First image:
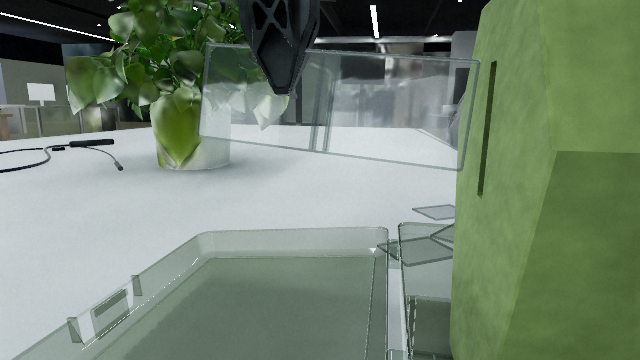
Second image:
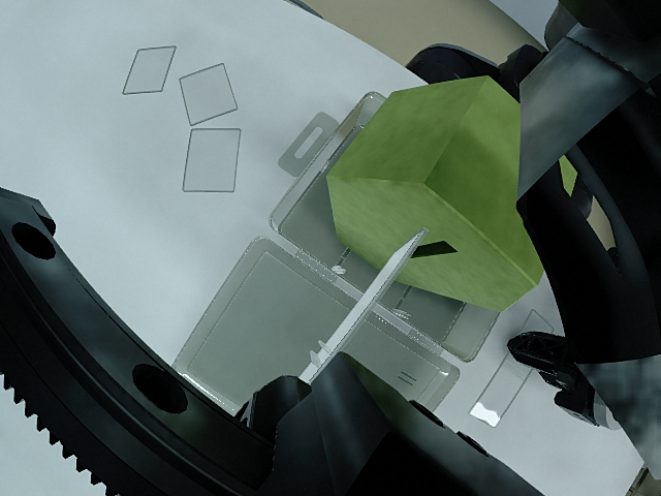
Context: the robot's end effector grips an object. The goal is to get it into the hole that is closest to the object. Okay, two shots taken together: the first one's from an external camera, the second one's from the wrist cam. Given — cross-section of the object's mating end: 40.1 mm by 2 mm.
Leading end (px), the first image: [471, 117]
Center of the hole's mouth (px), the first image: [486, 131]
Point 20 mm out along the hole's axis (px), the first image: [424, 130]
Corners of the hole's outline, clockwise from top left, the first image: [491, 62], [497, 60], [482, 199], [477, 194]
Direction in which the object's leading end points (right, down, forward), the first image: [0.96, 0.15, -0.23]
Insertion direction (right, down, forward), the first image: [0.98, 0.05, -0.18]
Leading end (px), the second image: [408, 243]
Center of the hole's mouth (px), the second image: [424, 250]
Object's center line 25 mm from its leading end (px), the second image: [372, 293]
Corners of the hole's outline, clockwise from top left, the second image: [399, 249], [444, 240], [458, 252], [410, 258]
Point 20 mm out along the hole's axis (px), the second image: [400, 290]
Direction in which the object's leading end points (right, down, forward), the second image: [0.61, -0.76, 0.23]
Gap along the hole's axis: 3.3 mm
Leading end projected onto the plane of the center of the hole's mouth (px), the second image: [412, 236]
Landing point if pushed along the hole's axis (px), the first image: [481, 117]
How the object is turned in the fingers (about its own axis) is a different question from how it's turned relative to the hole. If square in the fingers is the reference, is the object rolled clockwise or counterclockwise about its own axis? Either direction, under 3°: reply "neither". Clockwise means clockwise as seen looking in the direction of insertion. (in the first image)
Counterclockwise
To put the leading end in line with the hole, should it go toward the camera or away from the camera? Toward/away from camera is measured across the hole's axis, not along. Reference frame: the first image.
Toward
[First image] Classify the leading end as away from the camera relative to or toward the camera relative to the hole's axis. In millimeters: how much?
Away, 9.0 mm
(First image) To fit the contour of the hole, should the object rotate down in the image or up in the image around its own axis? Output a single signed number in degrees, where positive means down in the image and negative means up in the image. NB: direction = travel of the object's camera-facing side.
8
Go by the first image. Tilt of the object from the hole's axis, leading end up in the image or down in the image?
Down
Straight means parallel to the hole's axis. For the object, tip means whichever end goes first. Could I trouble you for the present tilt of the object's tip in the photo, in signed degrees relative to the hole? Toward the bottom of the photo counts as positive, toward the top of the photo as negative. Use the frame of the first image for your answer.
+5°
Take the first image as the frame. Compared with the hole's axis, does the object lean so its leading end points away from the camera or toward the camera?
Toward
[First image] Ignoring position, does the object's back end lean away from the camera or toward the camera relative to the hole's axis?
Away
